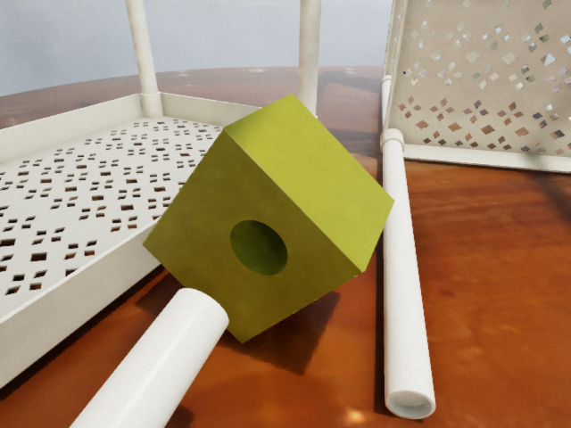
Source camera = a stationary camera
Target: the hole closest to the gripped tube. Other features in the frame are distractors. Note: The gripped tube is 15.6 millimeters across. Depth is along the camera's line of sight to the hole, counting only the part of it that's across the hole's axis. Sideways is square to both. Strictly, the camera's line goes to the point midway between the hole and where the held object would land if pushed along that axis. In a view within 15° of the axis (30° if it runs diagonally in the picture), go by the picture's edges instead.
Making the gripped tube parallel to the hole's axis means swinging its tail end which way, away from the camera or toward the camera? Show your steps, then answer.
If it were straight, the gripped tube would be seen about 58° from end-on
It's seen about 66° from end-on
Its tail end leans 66 - 58 = 8° away from the camera, so its leading end points toward the camera
Answer: Toward
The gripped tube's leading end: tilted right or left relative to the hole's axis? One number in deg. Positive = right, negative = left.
-6
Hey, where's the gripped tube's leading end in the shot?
(203, 308)
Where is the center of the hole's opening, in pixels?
(258, 248)
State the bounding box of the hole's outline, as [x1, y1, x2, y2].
[230, 219, 287, 275]
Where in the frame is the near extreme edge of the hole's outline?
(274, 230)
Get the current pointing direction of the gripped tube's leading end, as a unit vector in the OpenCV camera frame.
[0.40, -0.61, 0.68]
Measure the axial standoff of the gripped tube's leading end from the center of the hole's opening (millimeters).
29.1
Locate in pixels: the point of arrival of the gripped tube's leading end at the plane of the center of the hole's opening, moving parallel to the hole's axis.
(256, 248)
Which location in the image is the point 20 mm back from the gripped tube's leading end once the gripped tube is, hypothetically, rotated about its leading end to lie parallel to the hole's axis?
(148, 369)
